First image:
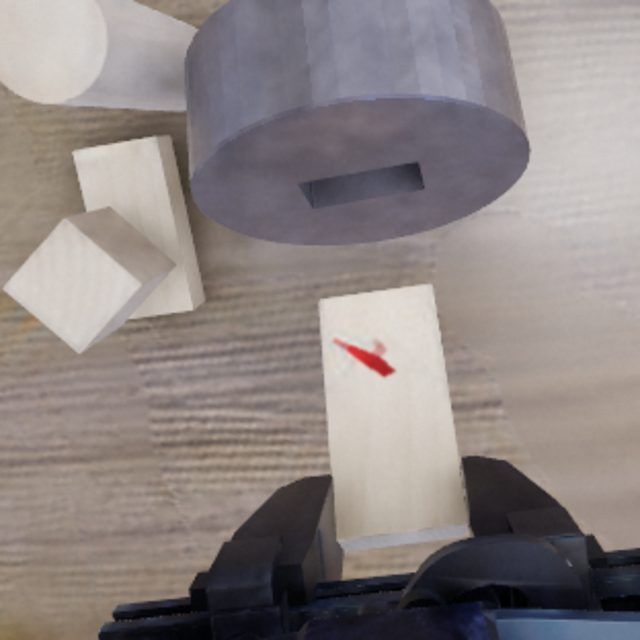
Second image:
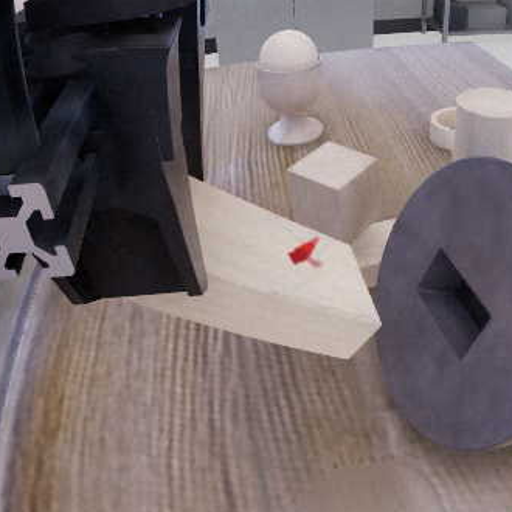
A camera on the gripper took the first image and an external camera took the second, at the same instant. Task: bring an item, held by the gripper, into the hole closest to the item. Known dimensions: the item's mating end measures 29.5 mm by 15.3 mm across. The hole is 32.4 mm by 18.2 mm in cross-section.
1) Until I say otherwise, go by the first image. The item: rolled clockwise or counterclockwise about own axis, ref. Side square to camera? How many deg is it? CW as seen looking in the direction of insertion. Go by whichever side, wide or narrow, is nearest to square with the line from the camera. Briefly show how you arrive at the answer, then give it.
Across its leading end, its midline runs from (322,311) to (432,296)
Square to the camera, that would run from (322,310) to (432,296)
So it's rolled about 2° counterclockwise
Answer: Counterclockwise, 2 degrees
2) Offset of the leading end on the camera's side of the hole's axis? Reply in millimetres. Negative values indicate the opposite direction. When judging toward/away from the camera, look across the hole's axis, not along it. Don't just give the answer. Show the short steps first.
The first image: leading end at (377,303), hole at (363,186)
The second image: leading end at (349,300), hole at (450,302)
Let g be the gap along the axis, d the offset away from the first image's camera, and s the offset to the right in the first image
s ≈ -0.2 mm
In the first image it looks 30.9 mm out along the axis: 0.91 g + 0.41 d = 30.9
In the second image it looks 2.1 mm across the axis (down is positive): 0.69 d + 0.72 s = 2.1
Solving: g = 32.5 mm, d = 3.3 mm
Answer: -3.3
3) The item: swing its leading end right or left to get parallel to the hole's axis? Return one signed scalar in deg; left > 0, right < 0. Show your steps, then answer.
Leading end at (377,303)
50 mm back along its center line: (400,493)
If it were straight, that would be at (402,498)
The difference has a component of 1.1 px left
At about 4.21 px/mm, that's 1.1 / 4.21 = 0.3 mm
Its tail end leans asin(0.3 / 50) = 0° that way
Answer: 0
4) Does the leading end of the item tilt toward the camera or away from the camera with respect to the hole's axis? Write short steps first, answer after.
If it were straight, the item would be seen about 74° from end-on
It's seen about 62° from end-on
Its tail end leans 74 - 62 = 12° toward the camera, so its leading end points away from the camera
Answer: Away
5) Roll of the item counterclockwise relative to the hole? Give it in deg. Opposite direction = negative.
-5
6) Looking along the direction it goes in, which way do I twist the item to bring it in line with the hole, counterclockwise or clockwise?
Twist it 5° counterclockwise.
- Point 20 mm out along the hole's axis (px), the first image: (371,255)
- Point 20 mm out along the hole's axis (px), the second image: (394,297)
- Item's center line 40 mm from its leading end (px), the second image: (213,255)
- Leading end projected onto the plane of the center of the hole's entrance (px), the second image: (444,308)
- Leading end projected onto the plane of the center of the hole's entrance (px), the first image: (363,191)
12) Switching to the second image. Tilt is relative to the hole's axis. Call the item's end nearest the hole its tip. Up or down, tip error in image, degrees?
Down 8°
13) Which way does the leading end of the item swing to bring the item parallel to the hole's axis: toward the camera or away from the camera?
Toward
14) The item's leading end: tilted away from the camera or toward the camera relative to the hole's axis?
Away
